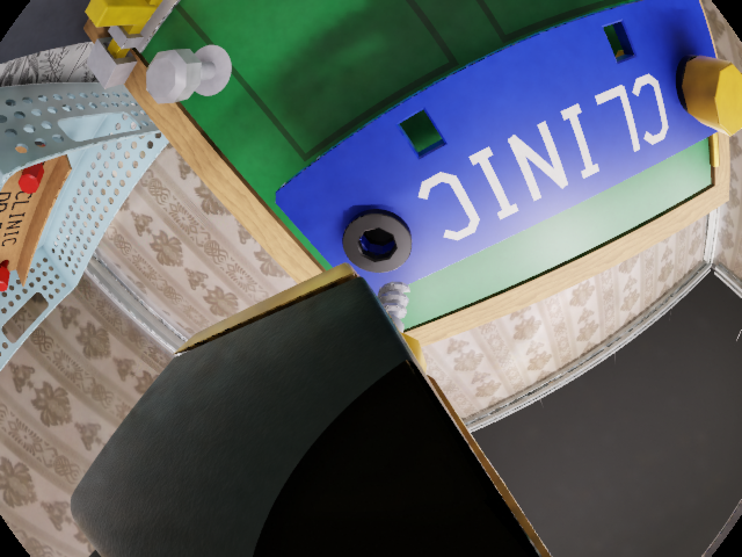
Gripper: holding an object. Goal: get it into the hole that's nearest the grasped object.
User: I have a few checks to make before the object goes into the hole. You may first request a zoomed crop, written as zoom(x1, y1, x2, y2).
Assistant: zoom(320, 210, 460, 350)
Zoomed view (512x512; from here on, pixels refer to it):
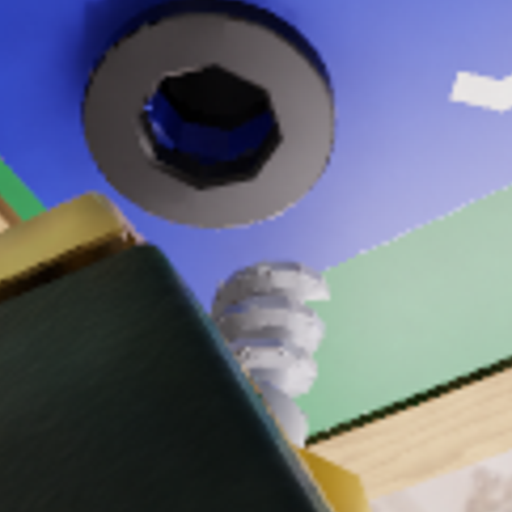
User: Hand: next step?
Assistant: Tilt the object's rear end 6° right, pivoting on its leading end. Shift the object 7.6 mm left and 9.8 mm towards the camera. Then guide it straight in.
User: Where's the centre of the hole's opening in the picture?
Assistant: (207, 128)
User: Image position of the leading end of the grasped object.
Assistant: (274, 283)
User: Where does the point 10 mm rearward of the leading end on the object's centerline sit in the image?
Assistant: (257, 358)
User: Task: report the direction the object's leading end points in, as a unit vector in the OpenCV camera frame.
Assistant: [0.21, -0.61, 0.77]
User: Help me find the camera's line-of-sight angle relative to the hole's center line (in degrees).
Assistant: 33°
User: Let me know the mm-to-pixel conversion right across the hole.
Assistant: 10.7
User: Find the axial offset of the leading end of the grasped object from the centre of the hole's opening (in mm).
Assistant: 9.7 mm
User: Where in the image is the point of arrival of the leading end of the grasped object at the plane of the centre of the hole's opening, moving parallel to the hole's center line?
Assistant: (278, 220)
